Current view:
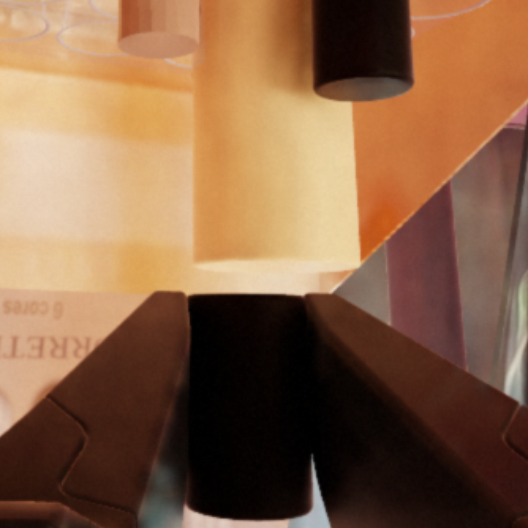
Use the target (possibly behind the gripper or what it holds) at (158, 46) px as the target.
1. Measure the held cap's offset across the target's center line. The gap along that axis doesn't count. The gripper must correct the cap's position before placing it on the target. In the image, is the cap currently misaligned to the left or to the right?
To the right
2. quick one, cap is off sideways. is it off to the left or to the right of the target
to the right
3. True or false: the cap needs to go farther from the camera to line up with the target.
True
